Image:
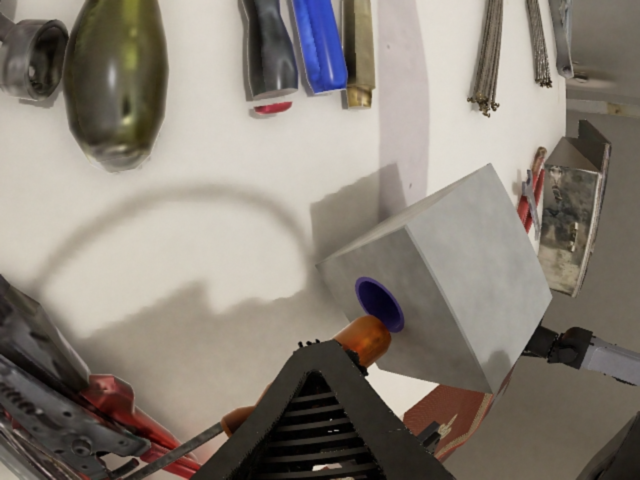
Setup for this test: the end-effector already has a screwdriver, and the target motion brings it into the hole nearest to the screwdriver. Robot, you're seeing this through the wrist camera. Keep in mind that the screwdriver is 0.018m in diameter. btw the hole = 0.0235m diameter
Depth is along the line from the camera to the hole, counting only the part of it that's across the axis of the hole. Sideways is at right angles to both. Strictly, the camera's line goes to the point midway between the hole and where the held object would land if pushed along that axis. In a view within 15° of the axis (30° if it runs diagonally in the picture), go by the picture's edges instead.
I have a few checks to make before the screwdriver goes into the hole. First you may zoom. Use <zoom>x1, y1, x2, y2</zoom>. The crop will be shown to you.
<zoom>330, 260, 450, 380</zoom>
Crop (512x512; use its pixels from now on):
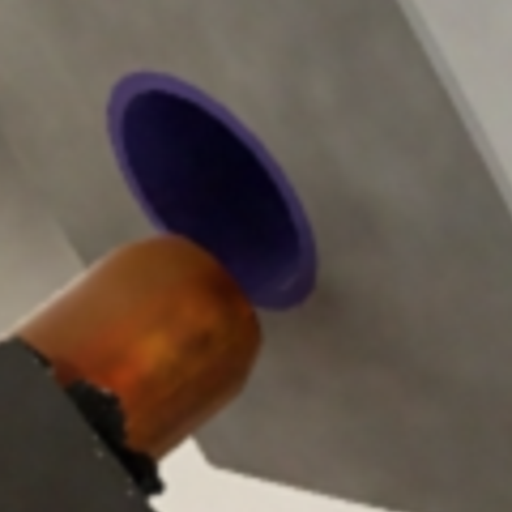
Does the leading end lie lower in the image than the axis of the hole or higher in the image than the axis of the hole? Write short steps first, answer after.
Leading end at (206, 296), hole at (207, 194)
Gap along the axis ≈ 6.3 mm
Pushed straight in, it lands at (254, 256)
Its miss has a component of 77.5 px down in the image
Scale that way ≈ 10.7 px/mm
Offset = 77.5 / 10.7 = 7.2 mm
So: Lower
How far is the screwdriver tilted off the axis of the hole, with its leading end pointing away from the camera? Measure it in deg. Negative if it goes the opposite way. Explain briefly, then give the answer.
If it were straight, the screwdriver would be seen about 66° from end-on
It's seen about 68° from end-on
Its back end leans 68 - 66 = 2° farther from the camera, so its leading end points closer to the camera
So: -2
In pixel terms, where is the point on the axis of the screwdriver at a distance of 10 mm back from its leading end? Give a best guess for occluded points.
(124, 364)
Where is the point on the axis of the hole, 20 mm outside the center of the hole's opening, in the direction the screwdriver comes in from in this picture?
(43, 323)
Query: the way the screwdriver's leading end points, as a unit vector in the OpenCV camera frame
[0.78, -0.48, 0.40]
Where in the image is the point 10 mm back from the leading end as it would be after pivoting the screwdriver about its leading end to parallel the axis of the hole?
(125, 363)
